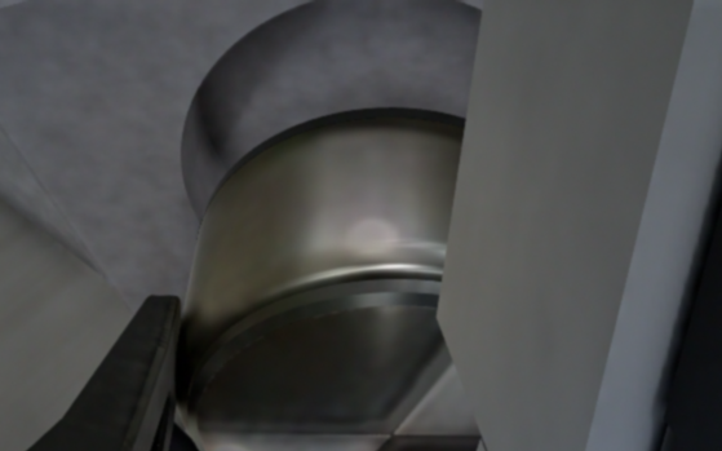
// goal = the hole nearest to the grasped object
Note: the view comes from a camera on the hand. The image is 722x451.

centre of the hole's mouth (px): (383, 177)
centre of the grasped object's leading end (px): (387, 261)
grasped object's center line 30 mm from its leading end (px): (391, 392)
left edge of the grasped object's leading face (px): (201, 267)
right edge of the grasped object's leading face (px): (574, 255)
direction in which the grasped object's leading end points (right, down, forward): [-0.02, -0.71, 0.70]
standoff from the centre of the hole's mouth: 4.5 mm
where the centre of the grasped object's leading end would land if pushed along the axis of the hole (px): (387, 245)
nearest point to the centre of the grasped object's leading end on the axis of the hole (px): (383, 193)

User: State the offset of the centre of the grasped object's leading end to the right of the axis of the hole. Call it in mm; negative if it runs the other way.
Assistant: 0.3

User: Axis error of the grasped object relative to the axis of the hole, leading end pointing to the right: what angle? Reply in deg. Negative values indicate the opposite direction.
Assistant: 0

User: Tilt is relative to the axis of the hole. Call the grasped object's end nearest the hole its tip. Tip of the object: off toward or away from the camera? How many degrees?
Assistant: Toward, 2°

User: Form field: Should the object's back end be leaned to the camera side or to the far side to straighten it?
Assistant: The back end should be leaned 2° to the camera side.

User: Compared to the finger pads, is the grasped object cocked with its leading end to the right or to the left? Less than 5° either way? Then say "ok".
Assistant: ok

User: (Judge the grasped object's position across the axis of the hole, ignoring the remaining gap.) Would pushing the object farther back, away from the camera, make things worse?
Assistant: Yes

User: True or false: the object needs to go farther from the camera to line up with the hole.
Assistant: False
